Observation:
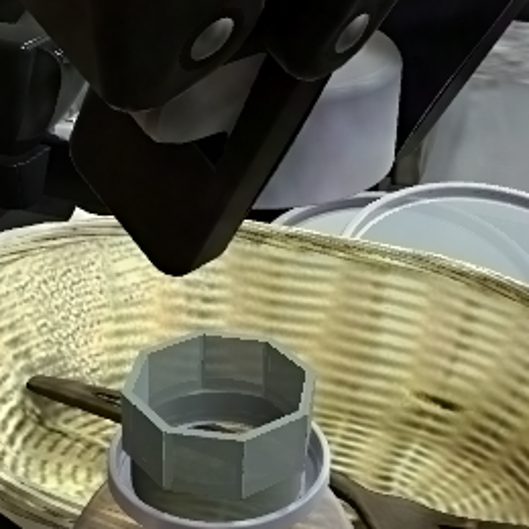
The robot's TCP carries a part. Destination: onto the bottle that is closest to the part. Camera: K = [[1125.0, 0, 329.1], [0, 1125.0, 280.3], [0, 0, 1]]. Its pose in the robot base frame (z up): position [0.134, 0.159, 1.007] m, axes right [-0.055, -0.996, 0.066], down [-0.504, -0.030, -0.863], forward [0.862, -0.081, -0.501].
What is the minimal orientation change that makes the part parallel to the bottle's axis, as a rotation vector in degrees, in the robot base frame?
[0, 0, 0]
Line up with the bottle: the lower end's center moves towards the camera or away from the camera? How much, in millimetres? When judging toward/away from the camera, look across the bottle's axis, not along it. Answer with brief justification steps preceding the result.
Lower end at (258, 148), bottle at (220, 380)
Gap along the axis ≈ 38.5 mm
Pushed straight on, it lands at (249, 396)
Its miss has a component of 15.7 px towards the camera
Scale that way ≈ 4.08 px/mm
Offset = 15.7 / 4.08 = 3.8 mm
=> Away, 3.8 mm
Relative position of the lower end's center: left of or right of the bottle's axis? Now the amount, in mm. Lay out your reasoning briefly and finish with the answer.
Lower end at (258, 148), bottle at (220, 380)
Gap along the axis ≈ 38.5 mm
Pushed straight on, it lands at (249, 396)
Its miss has a component of 29.4 px right
Scale that way ≈ 6.97 px/mm
Offset = 29.4 / 6.97 = 4.2 mm
=> Right, 4.2 mm
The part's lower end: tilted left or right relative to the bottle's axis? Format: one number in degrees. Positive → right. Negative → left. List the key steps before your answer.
Lower end at (258, 148)
10 mm back along its center line: (261, 72)
If it were straight, that would be at (261, 72)
The difference has a component of 0.4 px left
At about 8.28 px/mm, that's 0.4 / 8.28 = 0.0 mm
Its top leans asin(0.0 / 10) = 0° that way
=> 0
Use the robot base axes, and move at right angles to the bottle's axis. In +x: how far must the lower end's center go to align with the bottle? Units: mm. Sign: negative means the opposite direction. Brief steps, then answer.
Move right ≈ -4.2 mm, along [0.00, -1.00, 0.00]
Move away from the camera ≈ 3.9 mm, along [1.00, 0.00, 0.00]
x: -4.2 × 0.0 + 3.9 × 1.0 = 3.9 mm
=> 3.9
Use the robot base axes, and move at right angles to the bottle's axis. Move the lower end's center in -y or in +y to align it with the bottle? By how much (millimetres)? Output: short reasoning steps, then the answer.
Move right ≈ -4.2 mm, along [0.00, -1.00, 0.00]
Move away from the camera ≈ 3.9 mm, along [1.00, 0.00, 0.00]
y: -4.2 × -1.0 + 3.9 × 0.0 = 4.2 mm
=> +y, 4.2 mm
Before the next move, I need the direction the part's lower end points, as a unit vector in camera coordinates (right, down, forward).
[-0.06, 0.86, 0.51]
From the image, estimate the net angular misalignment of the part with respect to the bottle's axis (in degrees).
0 deg
